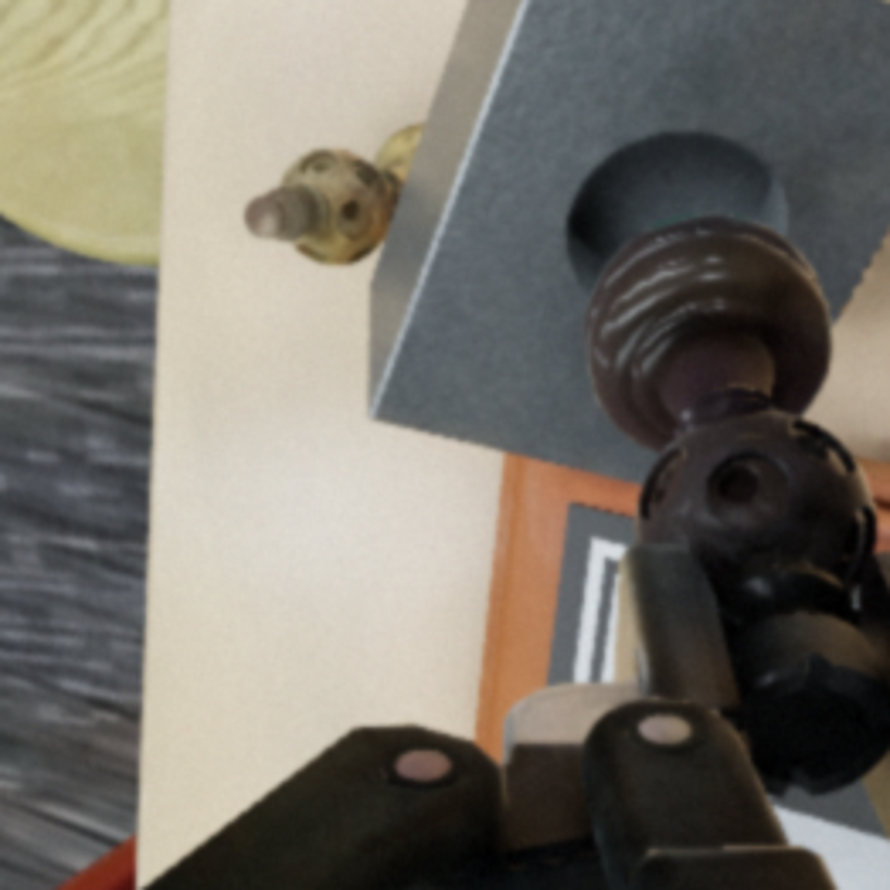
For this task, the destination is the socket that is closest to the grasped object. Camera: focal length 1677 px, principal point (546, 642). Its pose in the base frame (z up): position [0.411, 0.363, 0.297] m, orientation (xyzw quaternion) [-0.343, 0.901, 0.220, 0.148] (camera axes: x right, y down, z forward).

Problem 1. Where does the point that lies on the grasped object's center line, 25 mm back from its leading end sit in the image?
(727, 425)
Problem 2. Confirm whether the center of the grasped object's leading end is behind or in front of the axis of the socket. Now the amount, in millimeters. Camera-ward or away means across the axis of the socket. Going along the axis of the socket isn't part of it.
4.4 mm in front
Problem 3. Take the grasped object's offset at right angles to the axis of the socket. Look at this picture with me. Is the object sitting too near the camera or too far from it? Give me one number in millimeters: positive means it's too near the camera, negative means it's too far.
+4.4 mm
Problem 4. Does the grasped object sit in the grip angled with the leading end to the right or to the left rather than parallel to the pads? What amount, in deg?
1° left
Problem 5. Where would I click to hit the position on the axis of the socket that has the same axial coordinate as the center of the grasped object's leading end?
(701, 346)
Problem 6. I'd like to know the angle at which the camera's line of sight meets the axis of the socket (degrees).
34
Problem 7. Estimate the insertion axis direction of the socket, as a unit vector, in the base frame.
[0.62, -0.10, -0.78]
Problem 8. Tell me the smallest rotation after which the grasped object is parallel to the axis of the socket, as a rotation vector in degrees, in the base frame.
[-4, -4, -3]
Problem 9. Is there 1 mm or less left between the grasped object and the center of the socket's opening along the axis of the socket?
No
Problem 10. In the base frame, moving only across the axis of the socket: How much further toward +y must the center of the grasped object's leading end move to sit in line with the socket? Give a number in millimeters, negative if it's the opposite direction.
3.5
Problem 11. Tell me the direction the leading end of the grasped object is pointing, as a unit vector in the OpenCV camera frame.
[-0.05, -0.64, 0.76]
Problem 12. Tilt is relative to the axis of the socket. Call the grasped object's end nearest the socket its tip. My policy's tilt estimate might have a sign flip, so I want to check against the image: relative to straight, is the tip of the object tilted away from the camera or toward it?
The tip is tilted away from the camera.
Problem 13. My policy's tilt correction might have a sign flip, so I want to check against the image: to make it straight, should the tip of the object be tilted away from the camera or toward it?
The tip should be tilted toward the camera.
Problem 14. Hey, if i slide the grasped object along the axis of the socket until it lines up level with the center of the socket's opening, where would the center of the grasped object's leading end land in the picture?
(675, 204)
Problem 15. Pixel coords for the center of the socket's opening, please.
(676, 232)
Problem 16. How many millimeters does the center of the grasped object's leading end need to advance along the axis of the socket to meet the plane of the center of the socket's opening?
26.7 mm
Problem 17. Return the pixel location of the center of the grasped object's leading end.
(700, 318)
